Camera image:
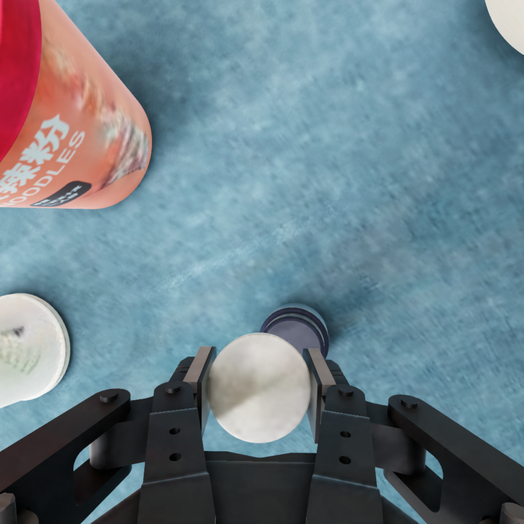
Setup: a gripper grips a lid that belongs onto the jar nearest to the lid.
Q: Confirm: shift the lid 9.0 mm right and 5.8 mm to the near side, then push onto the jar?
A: No. Swing the lid's rear end 5° left and 15° to the far side, pivoting on its leading end. Then make that move, and slide it straight on.
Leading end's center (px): (259, 381)
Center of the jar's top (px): (291, 349)
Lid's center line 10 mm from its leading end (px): (259, 386)
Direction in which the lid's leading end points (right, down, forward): [-0.01, 0.17, 0.98]
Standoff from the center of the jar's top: 38.8 mm
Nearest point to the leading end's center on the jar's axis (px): (284, 376)
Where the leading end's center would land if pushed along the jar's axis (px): (271, 353)
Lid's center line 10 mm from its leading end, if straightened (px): (254, 391)
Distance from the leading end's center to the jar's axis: 10.7 mm
